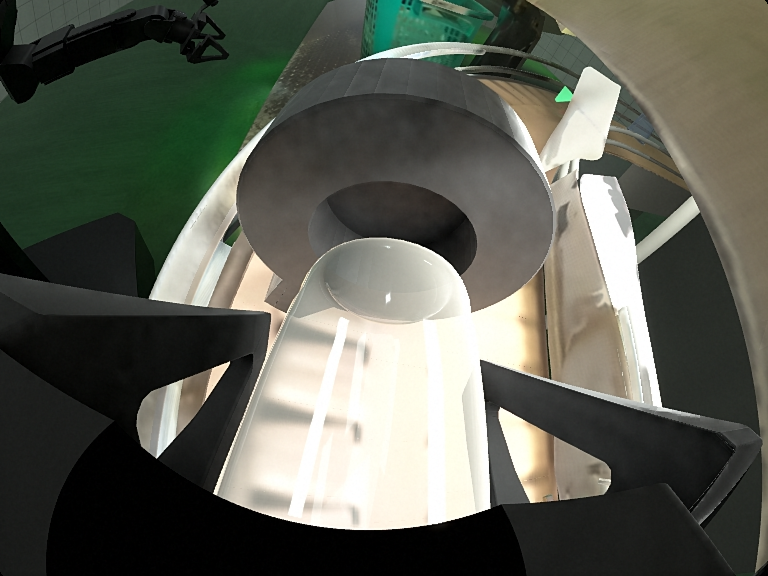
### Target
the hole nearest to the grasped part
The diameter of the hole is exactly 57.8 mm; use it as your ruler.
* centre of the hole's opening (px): (391, 247)
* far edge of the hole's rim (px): (385, 291)
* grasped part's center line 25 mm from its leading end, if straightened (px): (377, 363)
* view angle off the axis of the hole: 51 deg
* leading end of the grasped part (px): (387, 287)
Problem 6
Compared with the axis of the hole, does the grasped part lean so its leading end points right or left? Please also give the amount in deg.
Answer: 1 deg right
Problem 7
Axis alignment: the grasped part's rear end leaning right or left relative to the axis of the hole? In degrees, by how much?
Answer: 1 deg left
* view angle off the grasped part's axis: 53 deg
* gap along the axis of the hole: 16.0 mm
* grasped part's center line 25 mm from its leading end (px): (376, 360)
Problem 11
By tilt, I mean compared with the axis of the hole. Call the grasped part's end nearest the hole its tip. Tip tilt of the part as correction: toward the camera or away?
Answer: As correction, the tip should be tilted 5° toward the camera.
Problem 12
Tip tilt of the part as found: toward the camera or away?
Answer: As found, the tip is tilted 5° away from the camera.
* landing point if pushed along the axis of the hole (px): (392, 248)
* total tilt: 5 deg
